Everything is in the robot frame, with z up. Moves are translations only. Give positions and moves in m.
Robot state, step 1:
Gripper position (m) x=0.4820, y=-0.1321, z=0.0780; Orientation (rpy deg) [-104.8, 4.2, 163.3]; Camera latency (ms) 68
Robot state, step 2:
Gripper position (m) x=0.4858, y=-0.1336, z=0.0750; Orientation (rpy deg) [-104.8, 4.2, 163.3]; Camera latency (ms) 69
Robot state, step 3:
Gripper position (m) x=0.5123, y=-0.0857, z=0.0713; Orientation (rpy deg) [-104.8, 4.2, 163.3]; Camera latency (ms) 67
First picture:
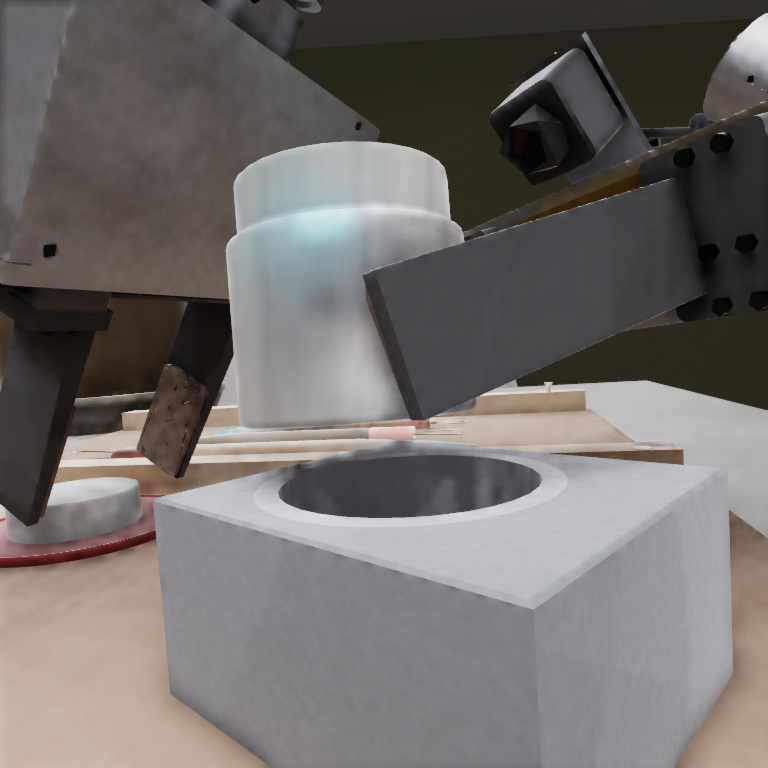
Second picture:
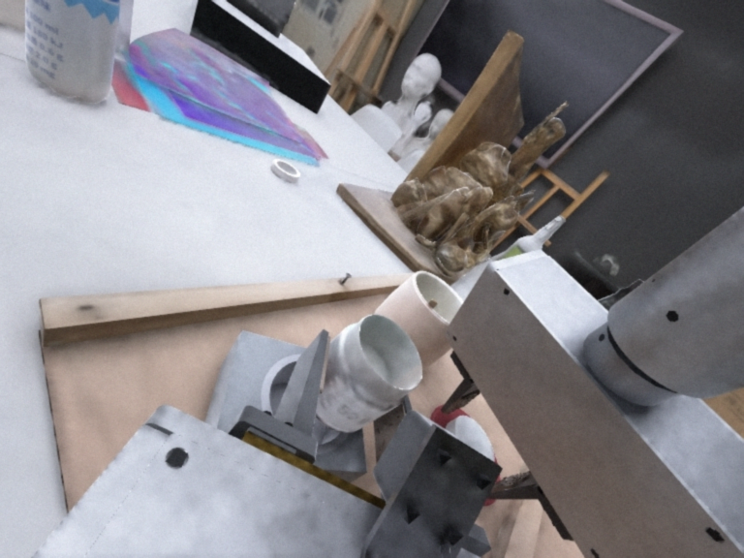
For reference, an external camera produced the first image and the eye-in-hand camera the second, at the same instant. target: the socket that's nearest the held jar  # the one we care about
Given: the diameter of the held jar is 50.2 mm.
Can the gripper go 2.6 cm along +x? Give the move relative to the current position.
x=0.0260, y=0.0000, z=0.0000
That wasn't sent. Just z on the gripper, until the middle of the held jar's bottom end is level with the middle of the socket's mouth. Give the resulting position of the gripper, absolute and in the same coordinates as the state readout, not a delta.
x=0.5123, y=-0.0857, z=0.0587
